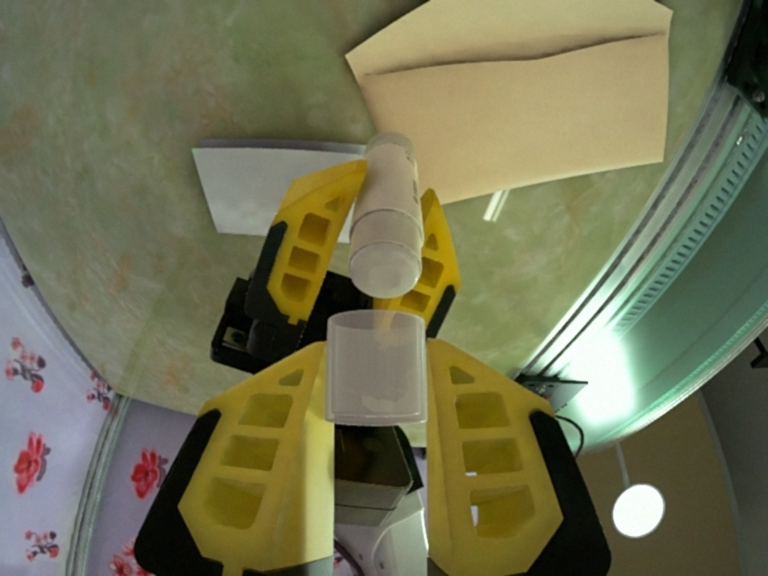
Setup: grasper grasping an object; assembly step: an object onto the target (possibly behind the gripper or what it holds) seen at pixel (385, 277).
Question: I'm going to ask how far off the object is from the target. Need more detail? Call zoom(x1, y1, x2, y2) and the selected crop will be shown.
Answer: zoom(220, 180, 520, 480)
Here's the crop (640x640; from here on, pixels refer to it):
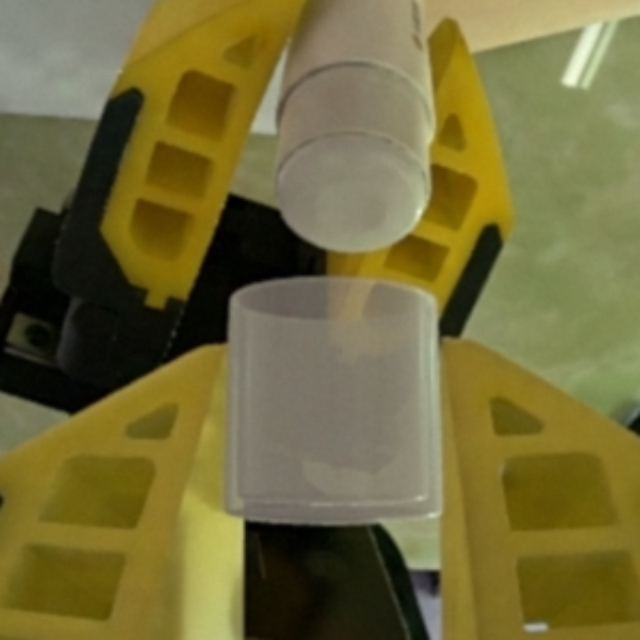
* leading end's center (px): (333, 301)
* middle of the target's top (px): (352, 208)
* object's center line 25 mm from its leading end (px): (333, 505)
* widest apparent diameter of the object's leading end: 204 px
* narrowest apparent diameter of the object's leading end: 45 px
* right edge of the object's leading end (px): (435, 301)
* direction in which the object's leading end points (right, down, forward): [0.00, -0.95, 0.31]
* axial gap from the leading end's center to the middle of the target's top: 16 mm
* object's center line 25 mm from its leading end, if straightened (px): (326, 487)
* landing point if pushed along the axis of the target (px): (336, 209)
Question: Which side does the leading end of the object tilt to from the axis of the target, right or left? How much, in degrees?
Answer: left, 1.6 deg
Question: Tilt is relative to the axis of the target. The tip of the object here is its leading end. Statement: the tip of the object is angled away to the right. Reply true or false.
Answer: false
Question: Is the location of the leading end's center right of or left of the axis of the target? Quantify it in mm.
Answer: left, 2 mm
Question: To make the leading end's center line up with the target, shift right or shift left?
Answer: right
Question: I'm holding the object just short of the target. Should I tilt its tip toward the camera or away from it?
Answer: Away from the camera.
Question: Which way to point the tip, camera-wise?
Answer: Away from the camera.
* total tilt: 25.9 deg
